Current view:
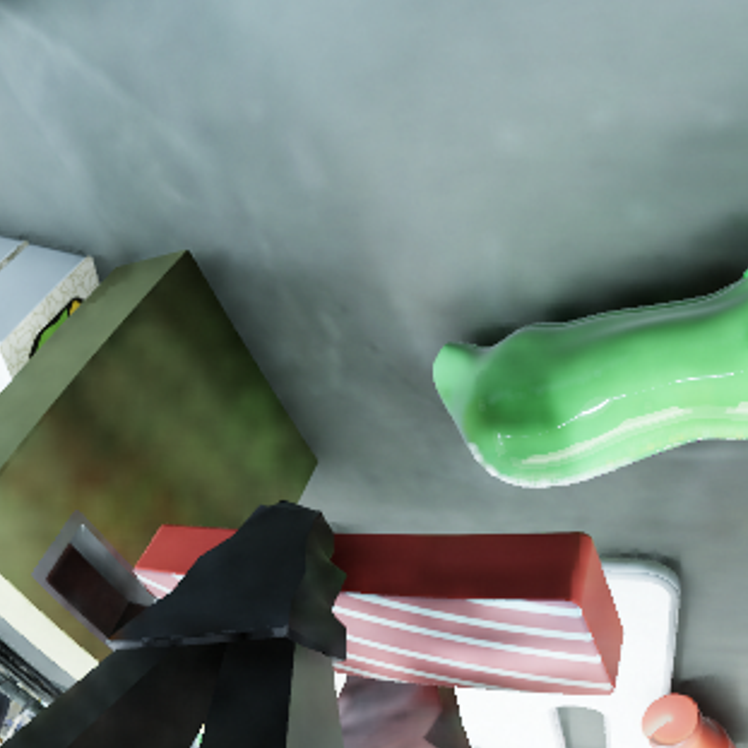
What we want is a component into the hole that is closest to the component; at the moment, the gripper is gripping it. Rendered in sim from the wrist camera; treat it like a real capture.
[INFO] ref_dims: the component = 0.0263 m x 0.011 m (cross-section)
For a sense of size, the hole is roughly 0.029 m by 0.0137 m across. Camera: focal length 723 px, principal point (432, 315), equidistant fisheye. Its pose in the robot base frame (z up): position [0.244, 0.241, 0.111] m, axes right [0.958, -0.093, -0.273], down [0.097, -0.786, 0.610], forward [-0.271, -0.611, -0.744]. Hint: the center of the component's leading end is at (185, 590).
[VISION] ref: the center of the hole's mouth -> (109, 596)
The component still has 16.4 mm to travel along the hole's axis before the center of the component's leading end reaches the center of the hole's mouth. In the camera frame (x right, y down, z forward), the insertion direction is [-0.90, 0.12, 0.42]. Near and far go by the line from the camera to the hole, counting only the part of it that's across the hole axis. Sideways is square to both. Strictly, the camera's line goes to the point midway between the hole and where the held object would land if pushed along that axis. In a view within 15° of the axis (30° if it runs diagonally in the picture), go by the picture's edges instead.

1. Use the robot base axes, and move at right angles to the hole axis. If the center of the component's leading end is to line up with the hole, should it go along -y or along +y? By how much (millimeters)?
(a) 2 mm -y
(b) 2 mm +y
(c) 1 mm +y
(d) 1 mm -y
b
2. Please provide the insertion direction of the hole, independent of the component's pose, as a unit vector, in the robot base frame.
[-0.96, -0.27, 0.00]
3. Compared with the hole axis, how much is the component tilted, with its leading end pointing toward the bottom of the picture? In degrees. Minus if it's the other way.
1
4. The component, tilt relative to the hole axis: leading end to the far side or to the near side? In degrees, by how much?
far side, 1 deg
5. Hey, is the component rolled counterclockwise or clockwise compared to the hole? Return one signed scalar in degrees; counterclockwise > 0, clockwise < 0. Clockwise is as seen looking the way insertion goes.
-2
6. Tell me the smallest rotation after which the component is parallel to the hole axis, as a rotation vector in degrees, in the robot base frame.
[0, 0, -1]
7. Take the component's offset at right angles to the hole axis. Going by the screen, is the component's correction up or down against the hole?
The correction is down on the screen.
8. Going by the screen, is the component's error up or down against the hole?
The error is up on the screen.
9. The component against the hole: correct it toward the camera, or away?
toward the camera
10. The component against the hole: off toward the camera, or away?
away
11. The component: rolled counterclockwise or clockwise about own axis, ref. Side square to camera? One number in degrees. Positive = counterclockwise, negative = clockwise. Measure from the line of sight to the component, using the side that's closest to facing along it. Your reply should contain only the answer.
-31
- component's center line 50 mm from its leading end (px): (426, 615)
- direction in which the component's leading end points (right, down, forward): [-0.89, 0.13, 0.44]
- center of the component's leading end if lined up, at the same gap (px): (166, 609)
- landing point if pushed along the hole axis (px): (128, 579)
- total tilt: 1 deg
